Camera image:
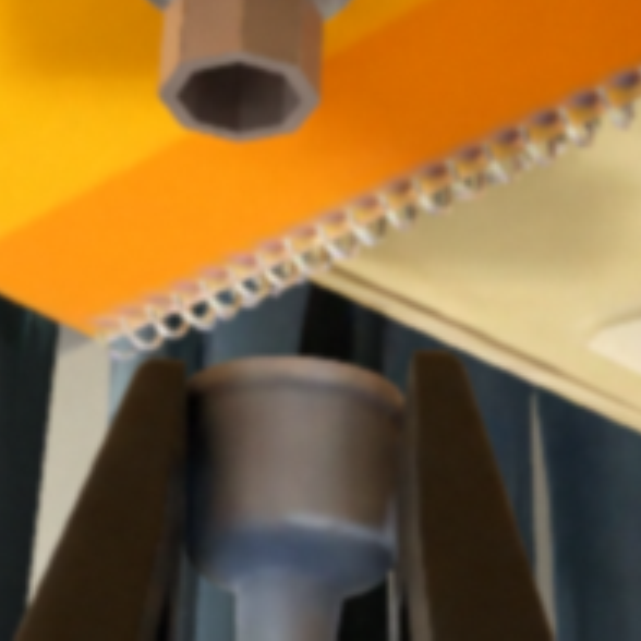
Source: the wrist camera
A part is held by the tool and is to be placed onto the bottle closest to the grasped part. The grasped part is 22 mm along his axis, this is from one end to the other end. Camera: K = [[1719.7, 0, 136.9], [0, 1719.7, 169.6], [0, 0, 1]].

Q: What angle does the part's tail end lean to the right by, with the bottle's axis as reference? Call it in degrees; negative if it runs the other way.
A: -0.2

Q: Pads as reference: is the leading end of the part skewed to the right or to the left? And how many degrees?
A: left, 1.2°

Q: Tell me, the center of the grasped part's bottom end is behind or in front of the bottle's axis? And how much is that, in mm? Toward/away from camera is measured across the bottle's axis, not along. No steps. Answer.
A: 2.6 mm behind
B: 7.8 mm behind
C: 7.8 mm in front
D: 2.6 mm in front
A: B

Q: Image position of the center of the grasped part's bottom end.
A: [292, 401]

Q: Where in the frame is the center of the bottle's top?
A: [238, 99]

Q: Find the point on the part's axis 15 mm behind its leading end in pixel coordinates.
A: [285, 594]

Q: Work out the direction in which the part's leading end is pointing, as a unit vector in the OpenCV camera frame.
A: [0.08, -0.85, 0.52]

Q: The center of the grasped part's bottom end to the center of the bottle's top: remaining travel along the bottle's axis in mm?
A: 22.2 mm

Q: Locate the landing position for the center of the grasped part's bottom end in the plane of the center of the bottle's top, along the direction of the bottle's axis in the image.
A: [300, 154]

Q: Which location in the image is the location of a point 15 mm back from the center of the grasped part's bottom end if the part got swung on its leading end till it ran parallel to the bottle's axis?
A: [285, 594]

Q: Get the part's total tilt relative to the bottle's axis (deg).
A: 0.2°
